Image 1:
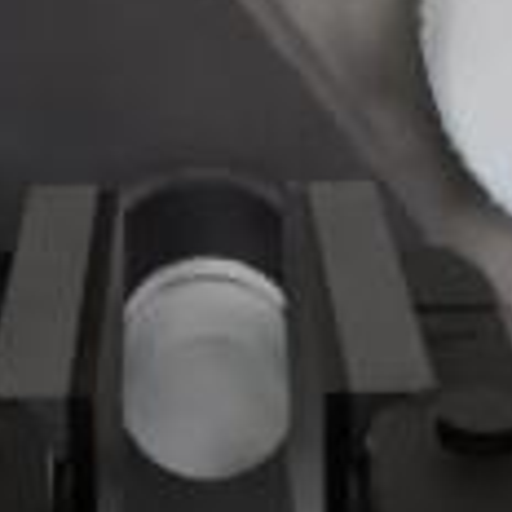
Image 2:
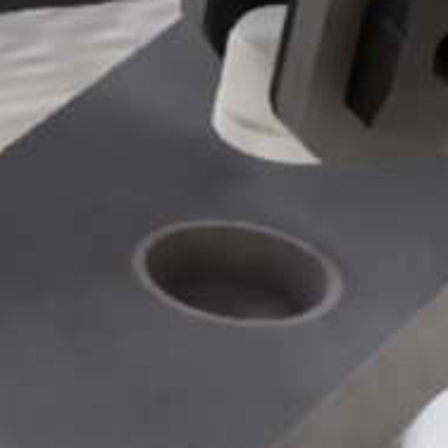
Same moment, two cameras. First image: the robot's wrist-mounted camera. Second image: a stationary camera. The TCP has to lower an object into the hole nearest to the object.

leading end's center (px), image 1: (207, 339)
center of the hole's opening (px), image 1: (202, 278)
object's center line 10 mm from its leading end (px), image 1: (207, 406)
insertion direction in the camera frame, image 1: [0.02, -0.21, 0.98]
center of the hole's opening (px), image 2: (237, 272)
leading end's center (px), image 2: (285, 128)
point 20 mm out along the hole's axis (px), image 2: (263, 92)
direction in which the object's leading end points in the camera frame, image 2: [-0.06, 0.89, 0.46]
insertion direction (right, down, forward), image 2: [-0.07, 0.89, 0.46]
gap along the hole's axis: 15.9 mm
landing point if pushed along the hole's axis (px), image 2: (264, 271)
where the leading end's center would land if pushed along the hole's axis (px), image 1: (207, 248)
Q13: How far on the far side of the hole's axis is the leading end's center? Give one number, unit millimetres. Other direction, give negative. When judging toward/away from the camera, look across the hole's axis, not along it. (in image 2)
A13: 1.0
